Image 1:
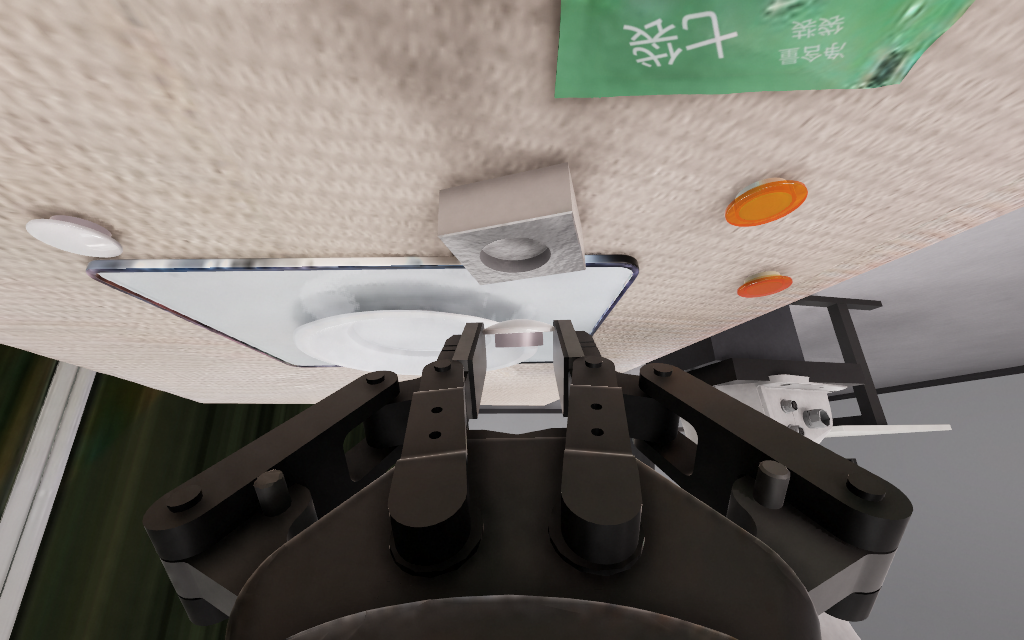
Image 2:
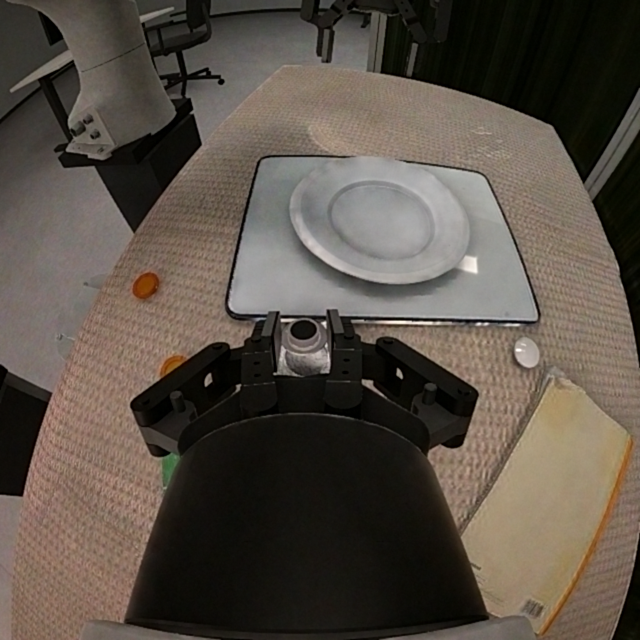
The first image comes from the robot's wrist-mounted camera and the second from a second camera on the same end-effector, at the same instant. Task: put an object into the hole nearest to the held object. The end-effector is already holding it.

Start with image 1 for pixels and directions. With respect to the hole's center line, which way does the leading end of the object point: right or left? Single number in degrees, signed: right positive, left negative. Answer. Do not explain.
-1

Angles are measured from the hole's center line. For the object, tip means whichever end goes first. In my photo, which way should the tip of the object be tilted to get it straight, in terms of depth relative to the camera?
Away from the camera
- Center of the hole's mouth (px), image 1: [515, 256]
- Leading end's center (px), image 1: [518, 319]
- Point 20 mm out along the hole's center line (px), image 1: [516, 299]
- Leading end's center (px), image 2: [304, 341]
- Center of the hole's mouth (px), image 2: [306, 355]
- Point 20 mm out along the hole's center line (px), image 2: [305, 345]
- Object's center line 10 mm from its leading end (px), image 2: [303, 330]
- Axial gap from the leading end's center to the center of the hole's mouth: 28.7 mm
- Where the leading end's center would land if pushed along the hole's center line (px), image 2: [305, 356]
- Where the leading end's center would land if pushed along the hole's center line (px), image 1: [516, 255]
